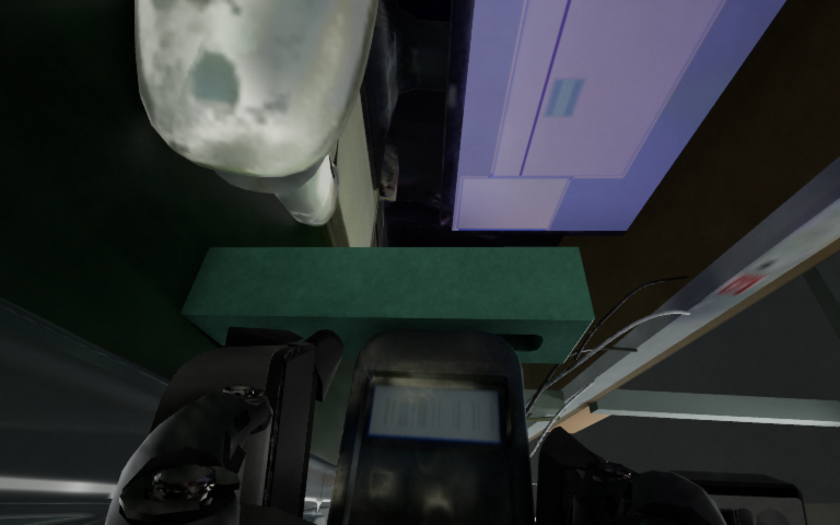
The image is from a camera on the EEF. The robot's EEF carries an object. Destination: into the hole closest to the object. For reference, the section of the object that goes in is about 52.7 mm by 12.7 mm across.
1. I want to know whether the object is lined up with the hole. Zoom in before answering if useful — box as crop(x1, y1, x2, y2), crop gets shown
crop(260, 165, 620, 525)
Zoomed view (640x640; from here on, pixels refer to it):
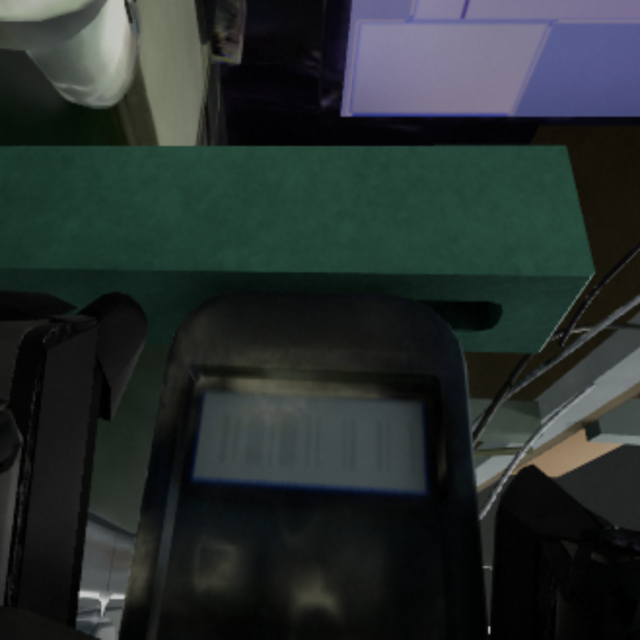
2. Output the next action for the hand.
Move the object 8.3 mm to the right and 9.2 mm further from the camera. Then slide it straight in.
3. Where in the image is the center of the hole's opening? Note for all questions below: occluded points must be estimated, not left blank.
x=359, y=315
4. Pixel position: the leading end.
x=317, y=299
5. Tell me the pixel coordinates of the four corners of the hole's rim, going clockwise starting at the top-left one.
x=218, y=296, x=508, y=301, x=493, y=332, x=228, y=326
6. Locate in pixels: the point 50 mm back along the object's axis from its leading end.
x=302, y=606
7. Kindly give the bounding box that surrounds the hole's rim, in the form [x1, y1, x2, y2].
[218, 296, 508, 332]
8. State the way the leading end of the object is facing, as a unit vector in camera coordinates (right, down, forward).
[0.07, -0.81, 0.58]
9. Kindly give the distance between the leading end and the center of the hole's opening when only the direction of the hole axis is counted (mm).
0.8 mm
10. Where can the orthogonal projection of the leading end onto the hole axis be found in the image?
x=359, y=318
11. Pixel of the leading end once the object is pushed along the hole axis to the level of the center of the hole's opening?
x=317, y=295
